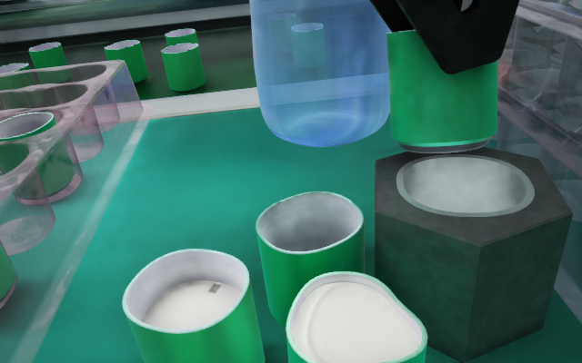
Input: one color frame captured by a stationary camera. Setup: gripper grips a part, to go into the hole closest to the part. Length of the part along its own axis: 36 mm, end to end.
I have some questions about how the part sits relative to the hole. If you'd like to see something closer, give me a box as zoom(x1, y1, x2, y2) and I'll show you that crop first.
zoom(320, 50, 550, 280)
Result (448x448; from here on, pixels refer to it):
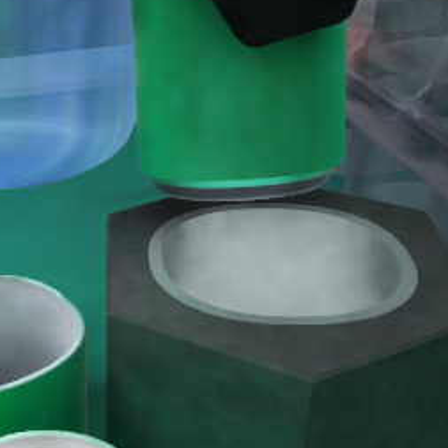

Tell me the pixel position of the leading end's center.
(237, 187)

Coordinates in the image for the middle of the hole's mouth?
(276, 257)

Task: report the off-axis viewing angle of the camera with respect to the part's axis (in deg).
76°

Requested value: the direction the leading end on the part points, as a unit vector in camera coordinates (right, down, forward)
[0.11, 0.95, 0.29]

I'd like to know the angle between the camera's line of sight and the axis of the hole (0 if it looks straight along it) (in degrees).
59°

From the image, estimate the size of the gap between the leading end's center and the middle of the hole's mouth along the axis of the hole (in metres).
0.0029 m

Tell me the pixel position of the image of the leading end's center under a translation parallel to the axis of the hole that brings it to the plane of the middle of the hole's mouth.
(236, 202)

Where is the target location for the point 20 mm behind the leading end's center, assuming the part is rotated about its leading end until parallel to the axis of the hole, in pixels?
(247, 67)

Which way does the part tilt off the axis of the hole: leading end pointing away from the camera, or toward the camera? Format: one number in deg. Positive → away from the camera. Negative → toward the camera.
-13

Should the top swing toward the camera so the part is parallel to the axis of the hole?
Yes

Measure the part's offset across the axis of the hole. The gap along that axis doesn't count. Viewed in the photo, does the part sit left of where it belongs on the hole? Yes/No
Yes

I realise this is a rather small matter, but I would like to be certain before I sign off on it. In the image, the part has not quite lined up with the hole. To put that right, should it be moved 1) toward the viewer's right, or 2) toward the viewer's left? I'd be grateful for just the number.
1

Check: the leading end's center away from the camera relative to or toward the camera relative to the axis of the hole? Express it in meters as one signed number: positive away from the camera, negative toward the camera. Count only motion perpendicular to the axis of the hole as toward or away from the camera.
0.0161

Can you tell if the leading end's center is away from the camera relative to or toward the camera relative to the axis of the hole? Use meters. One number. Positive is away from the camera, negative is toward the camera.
0.0161

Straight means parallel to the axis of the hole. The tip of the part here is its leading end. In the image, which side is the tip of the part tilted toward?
Right

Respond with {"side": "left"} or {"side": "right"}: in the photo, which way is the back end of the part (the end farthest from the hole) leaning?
{"side": "left"}

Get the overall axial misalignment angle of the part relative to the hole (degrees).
14°
